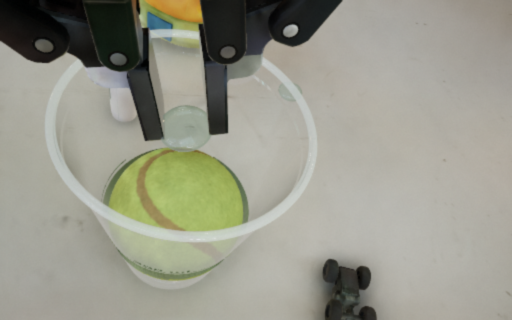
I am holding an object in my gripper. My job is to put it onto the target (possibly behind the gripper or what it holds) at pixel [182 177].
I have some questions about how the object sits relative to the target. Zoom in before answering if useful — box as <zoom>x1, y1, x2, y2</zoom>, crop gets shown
<zoom>110, 90, 240, 220</zoom>
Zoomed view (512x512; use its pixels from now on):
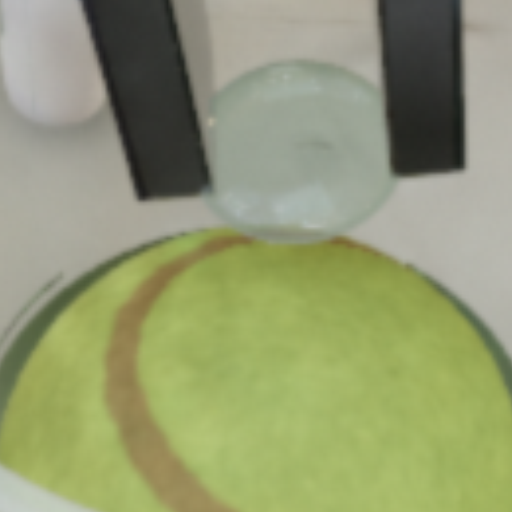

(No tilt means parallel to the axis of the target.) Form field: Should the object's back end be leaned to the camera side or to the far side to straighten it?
The back end should be leaned 3° to the far side.

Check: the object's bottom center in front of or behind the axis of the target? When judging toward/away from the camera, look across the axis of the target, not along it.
Behind

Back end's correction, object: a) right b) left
a

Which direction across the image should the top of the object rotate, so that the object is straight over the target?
Right

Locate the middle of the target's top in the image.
(285, 343)

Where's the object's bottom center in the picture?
(300, 168)

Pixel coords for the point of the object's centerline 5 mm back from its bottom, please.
(295, 137)

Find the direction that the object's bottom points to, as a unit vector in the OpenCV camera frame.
[-0.05, 0.54, 0.84]

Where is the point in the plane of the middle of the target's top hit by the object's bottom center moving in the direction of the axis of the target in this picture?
(280, 317)

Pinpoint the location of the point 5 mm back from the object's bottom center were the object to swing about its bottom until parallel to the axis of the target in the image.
(305, 136)

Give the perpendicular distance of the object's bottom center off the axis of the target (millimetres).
3.5 mm
